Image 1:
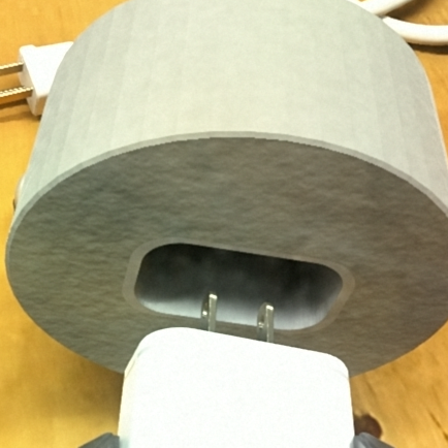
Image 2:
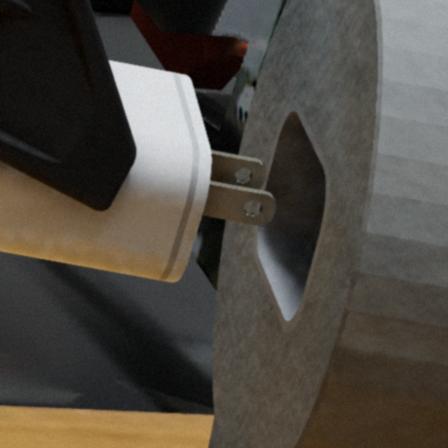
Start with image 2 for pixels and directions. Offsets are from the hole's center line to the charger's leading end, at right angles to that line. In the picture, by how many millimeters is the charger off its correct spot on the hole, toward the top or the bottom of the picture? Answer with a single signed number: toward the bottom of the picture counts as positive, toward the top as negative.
-2.9 mm
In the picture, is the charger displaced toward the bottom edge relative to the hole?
No
